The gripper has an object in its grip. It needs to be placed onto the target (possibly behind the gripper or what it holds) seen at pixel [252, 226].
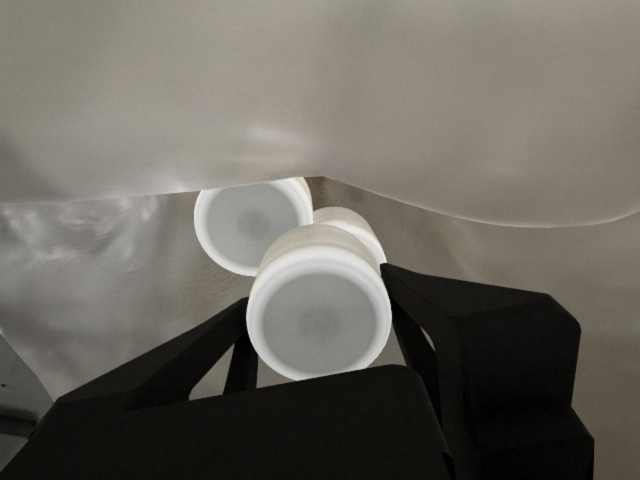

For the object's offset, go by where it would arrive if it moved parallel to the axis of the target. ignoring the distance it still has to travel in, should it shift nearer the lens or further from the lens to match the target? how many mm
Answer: nearer the lens, 21.4 mm
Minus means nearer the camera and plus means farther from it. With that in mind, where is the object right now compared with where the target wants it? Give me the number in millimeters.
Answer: +21.4 mm
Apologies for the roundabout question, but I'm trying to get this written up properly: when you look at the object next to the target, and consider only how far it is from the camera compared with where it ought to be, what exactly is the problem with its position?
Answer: It's too far from the camera
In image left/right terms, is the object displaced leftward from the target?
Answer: No
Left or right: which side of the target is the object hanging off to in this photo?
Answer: right
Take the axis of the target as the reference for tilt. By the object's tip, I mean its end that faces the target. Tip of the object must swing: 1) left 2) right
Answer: 1
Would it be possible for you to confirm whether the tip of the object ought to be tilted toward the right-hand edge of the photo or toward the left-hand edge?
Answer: It ought to be tilted toward the left-hand edge.
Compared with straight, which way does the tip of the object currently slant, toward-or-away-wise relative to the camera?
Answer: Away from the camera
